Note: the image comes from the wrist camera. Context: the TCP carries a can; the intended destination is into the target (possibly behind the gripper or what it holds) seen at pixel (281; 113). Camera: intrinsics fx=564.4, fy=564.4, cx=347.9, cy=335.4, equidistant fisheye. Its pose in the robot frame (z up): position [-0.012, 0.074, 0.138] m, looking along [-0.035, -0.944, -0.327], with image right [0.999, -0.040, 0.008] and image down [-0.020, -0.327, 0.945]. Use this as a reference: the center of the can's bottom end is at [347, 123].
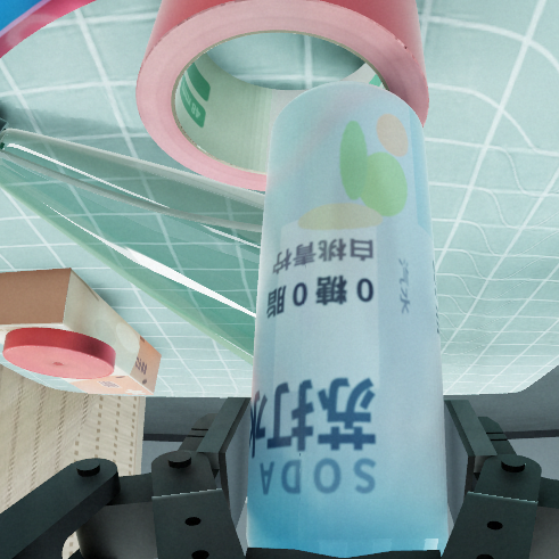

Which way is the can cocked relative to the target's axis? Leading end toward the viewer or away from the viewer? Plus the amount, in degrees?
1° away

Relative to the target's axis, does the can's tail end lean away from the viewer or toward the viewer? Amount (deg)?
1° toward

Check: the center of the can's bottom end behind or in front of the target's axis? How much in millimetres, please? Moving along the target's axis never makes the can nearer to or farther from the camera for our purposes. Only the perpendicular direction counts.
1.7 mm behind

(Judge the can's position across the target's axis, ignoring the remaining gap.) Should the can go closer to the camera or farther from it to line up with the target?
Closer

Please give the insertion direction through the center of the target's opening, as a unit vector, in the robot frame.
[0.00, 0.00, -1.00]

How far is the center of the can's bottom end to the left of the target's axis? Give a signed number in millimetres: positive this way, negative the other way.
-22.9

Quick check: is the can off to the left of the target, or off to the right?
It's off to the right.

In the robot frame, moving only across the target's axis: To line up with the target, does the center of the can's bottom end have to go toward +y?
Yes

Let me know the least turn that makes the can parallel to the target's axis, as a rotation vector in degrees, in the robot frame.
[1, 0, 0]
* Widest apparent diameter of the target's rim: 214 px
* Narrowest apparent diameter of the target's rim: 140 px
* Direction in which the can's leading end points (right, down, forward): [0.00, -0.94, 0.35]
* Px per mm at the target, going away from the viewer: 1.9
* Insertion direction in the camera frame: [-0.01, -0.94, 0.33]
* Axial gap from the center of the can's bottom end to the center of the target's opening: 2.5 mm
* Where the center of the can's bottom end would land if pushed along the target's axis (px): [347, 118]
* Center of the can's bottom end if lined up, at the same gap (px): [280, 118]
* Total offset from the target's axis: 23.0 mm
